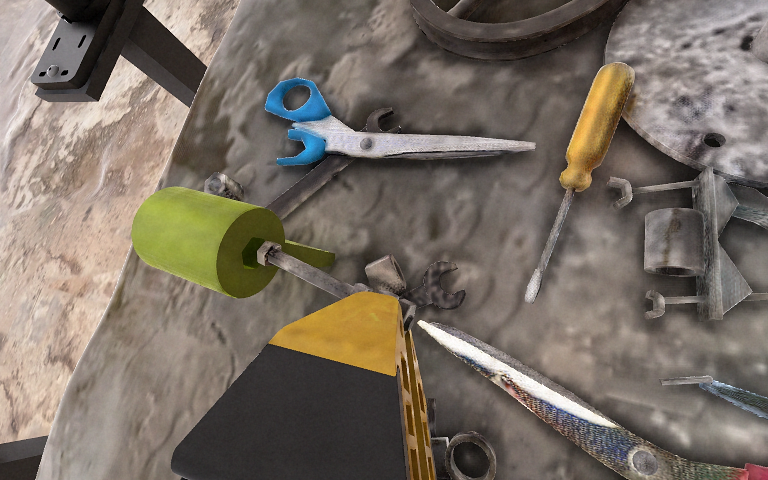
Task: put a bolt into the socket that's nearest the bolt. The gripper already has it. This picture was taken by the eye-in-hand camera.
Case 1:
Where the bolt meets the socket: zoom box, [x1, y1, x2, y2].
[180, 170, 340, 330]
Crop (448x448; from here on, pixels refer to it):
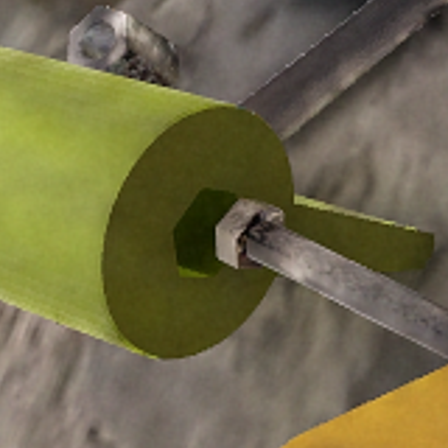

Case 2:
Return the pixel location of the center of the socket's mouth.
(208,233)

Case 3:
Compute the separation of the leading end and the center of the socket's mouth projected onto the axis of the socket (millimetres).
8.0 mm

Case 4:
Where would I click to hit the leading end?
(241,229)

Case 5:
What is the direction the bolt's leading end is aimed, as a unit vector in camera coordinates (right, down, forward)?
[-0.86, -0.35, 0.38]

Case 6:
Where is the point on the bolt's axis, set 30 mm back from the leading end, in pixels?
(400,309)

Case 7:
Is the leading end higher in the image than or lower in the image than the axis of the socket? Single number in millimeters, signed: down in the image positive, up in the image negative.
-2.0

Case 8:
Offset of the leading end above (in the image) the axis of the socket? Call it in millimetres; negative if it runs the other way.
2.0

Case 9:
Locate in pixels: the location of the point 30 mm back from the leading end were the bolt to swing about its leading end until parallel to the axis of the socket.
(409,281)

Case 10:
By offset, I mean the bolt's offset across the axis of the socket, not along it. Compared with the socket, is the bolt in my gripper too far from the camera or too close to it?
It's too close to the camera.

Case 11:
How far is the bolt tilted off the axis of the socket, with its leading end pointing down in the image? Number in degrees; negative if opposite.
-8

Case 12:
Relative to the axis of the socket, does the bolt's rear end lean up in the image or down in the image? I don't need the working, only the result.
down
